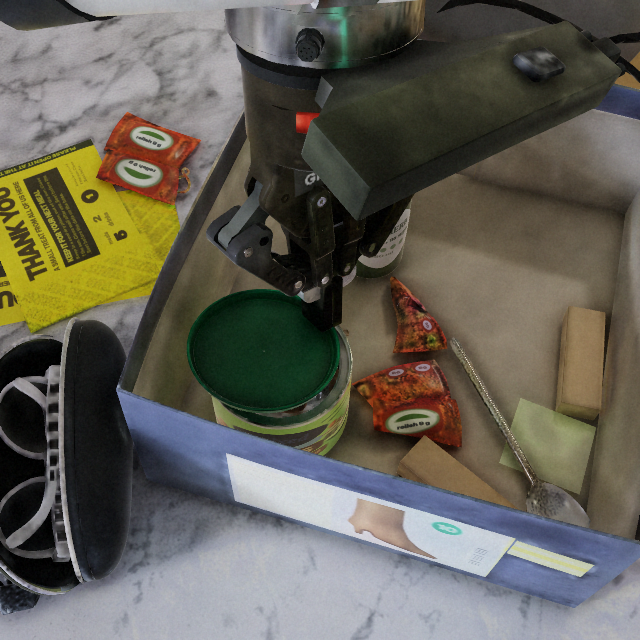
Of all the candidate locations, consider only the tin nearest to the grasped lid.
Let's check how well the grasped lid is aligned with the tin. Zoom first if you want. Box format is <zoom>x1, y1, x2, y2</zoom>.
<zoom>110, 220, 470, 580</zoom>
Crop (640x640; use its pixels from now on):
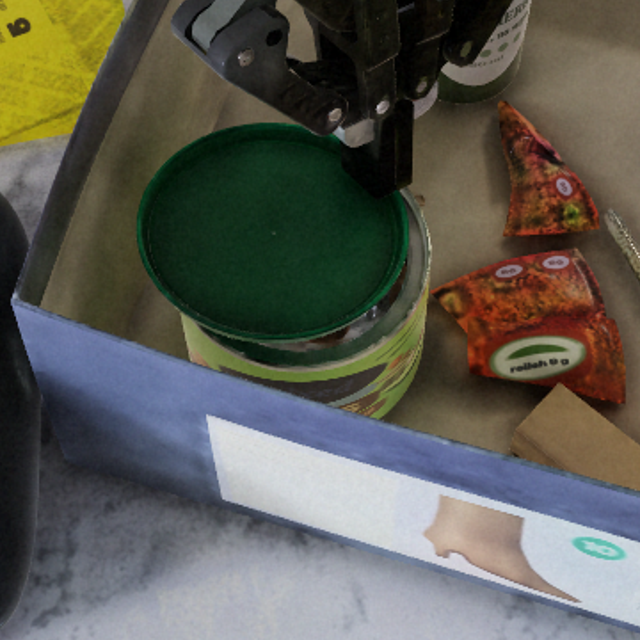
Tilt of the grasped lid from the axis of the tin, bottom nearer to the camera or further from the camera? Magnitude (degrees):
7 deg nearer
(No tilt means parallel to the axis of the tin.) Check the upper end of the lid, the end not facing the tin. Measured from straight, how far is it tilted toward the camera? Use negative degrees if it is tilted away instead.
-7°
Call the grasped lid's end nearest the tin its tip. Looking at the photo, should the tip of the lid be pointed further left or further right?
It should be pointed further right.
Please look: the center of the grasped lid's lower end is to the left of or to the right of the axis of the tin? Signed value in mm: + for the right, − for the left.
-8.9
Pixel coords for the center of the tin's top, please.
x=301, y=249
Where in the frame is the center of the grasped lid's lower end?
x=273, y=235
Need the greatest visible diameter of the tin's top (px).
262
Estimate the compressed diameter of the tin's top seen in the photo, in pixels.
227
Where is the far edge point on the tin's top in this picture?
x=293, y=139
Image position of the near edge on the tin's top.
x=309, y=369
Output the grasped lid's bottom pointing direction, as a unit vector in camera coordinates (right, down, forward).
[-0.09, 0.63, 0.77]
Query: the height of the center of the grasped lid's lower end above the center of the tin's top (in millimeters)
10.0
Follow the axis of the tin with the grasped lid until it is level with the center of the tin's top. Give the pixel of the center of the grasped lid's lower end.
x=274, y=250
